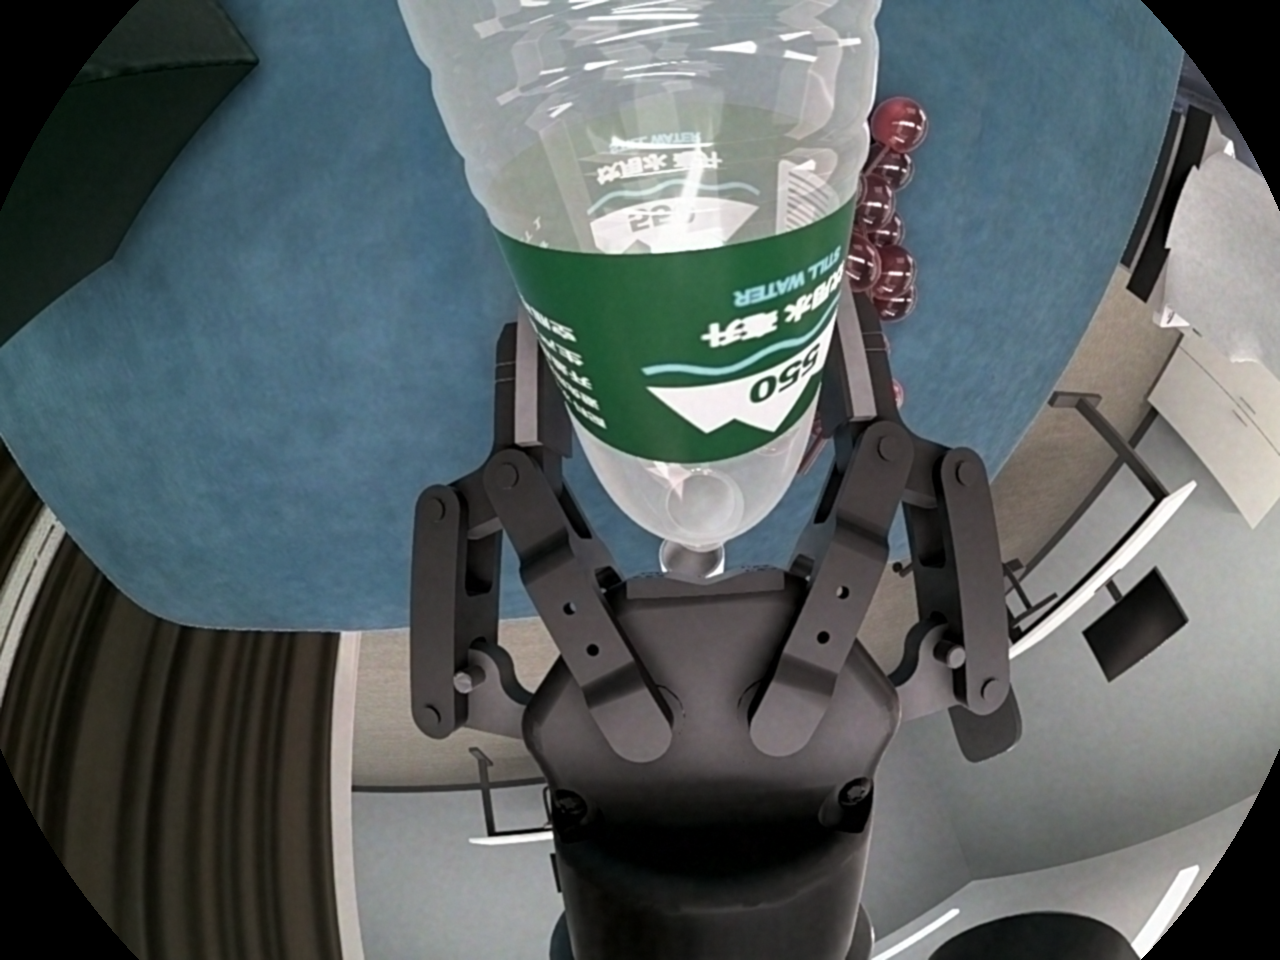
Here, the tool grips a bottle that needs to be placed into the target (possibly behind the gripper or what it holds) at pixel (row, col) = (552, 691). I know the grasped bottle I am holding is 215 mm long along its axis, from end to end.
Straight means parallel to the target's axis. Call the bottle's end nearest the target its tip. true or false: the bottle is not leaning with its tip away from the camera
false

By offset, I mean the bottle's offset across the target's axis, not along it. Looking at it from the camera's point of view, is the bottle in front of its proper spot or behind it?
front

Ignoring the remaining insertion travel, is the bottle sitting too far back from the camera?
No.

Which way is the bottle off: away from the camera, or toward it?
toward

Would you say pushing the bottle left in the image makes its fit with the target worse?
No

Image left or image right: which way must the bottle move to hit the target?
Image left
